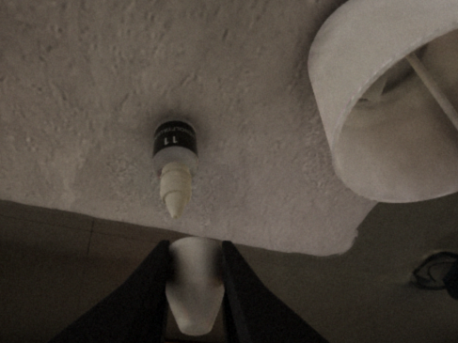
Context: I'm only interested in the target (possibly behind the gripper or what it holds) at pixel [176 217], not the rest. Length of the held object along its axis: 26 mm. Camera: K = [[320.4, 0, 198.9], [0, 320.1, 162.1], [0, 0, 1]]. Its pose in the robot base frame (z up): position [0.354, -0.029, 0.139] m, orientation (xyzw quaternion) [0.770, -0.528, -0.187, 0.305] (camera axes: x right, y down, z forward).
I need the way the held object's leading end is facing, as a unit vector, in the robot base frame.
[0.01, 0.00, -1.00]
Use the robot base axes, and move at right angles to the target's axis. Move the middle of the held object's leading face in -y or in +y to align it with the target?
+y
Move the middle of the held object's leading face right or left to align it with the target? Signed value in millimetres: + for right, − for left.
-6.7
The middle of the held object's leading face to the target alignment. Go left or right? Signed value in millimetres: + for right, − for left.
-6.7
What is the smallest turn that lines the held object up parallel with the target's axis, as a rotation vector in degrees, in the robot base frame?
[0, 1, 0]
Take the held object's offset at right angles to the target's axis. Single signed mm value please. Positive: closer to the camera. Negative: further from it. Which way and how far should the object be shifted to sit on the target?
-4.2
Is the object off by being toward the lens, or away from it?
Toward the lens, 4.2 mm.
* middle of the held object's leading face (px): (194, 252)
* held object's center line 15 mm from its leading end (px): (195, 294)
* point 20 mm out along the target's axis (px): (175, 262)
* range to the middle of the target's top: 13.0 cm
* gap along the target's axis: 18.8 mm
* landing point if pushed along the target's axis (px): (193, 210)
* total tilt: 0.7°
